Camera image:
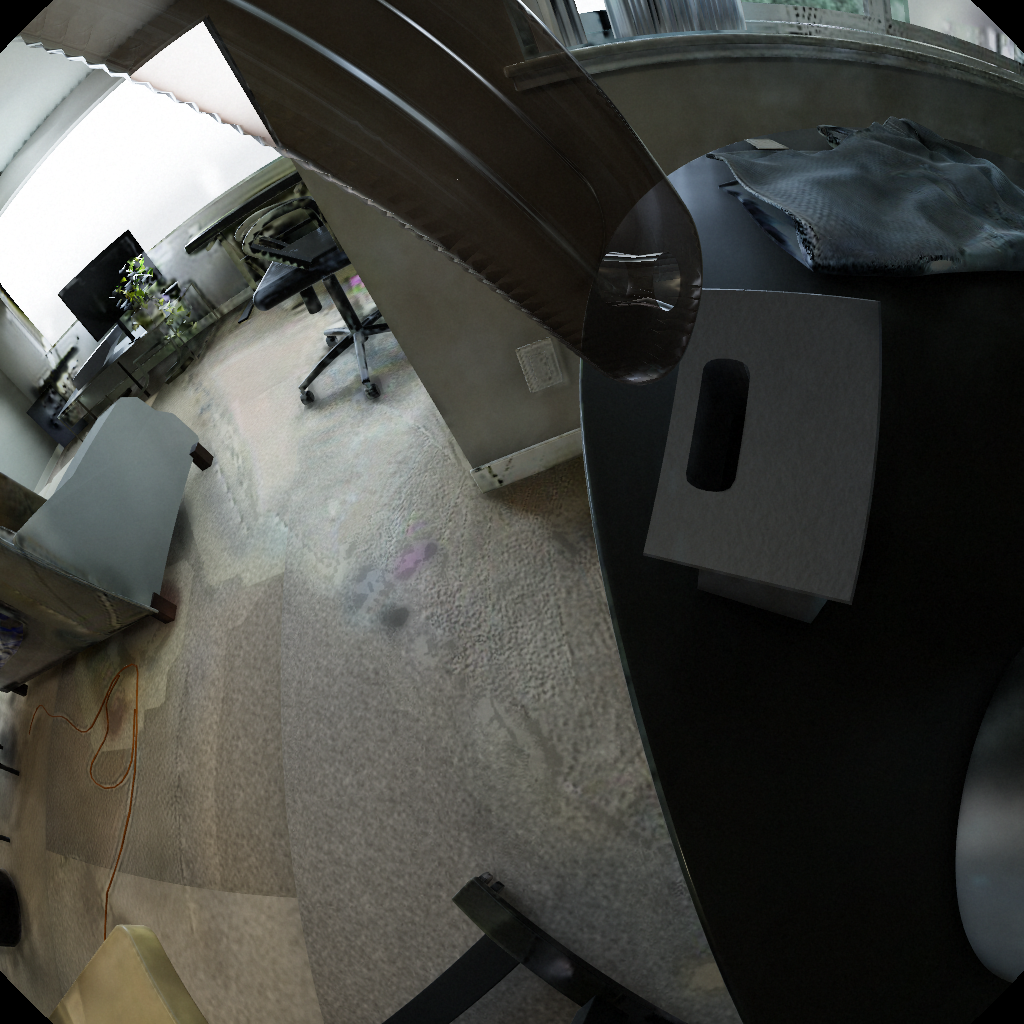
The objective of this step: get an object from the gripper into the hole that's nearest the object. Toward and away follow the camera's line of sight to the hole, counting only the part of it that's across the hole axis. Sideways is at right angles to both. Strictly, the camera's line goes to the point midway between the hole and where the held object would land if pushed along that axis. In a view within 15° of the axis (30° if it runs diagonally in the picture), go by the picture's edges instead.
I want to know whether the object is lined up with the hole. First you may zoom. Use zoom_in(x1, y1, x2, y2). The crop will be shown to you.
zoom_in(340, 20, 950, 630)
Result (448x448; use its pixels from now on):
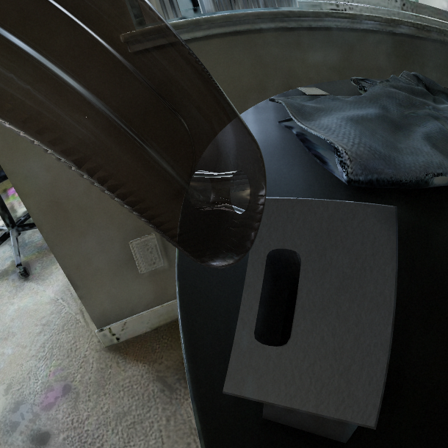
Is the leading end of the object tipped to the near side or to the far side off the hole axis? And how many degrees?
Near side, 3°
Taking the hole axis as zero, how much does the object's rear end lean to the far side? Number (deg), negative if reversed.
3
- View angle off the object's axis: 36°
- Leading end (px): [247, 223]
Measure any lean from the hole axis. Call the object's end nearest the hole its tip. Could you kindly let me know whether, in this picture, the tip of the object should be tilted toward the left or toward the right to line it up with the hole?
The tip should be tilted toward the left.
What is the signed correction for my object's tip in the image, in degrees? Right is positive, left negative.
-4°
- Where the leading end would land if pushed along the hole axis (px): [281, 284]
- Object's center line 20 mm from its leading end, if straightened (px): [198, 149]
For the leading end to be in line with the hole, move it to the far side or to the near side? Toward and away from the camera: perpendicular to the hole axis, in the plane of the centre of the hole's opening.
Near side
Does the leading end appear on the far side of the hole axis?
Yes
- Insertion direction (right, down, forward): [0.57, 0.13, 0.81]
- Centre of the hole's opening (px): [278, 295]
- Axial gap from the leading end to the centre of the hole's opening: 31.8 mm
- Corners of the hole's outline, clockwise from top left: [267, 247], [302, 250], [288, 349], [251, 342]
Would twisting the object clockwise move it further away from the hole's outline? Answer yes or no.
Yes
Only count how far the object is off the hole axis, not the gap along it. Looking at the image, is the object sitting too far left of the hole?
No
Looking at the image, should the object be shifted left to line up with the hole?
Yes
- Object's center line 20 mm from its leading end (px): [186, 150]
